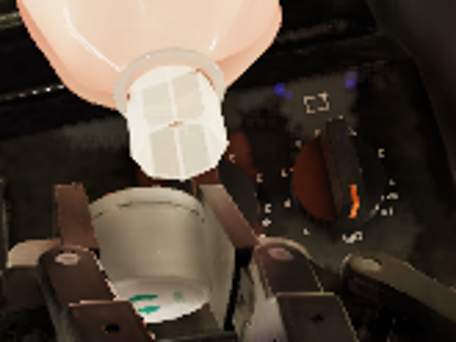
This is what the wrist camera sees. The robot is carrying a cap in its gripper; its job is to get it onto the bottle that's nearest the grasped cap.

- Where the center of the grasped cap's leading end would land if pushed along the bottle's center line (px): (135, 156)
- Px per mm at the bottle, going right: 3.7
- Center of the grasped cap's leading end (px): (141, 217)

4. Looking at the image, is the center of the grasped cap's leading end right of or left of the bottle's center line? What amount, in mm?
Left, 12.2 mm

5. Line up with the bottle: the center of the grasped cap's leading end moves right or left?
Right

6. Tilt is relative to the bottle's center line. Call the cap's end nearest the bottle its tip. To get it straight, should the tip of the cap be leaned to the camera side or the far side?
Lean it 6° to the far side.

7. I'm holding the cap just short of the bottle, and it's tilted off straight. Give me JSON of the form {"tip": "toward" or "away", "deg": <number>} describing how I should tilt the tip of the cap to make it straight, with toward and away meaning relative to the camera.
{"tip": "away", "deg": 6}
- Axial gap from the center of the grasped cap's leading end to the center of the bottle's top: 20.1 mm
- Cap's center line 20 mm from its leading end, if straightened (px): (148, 287)
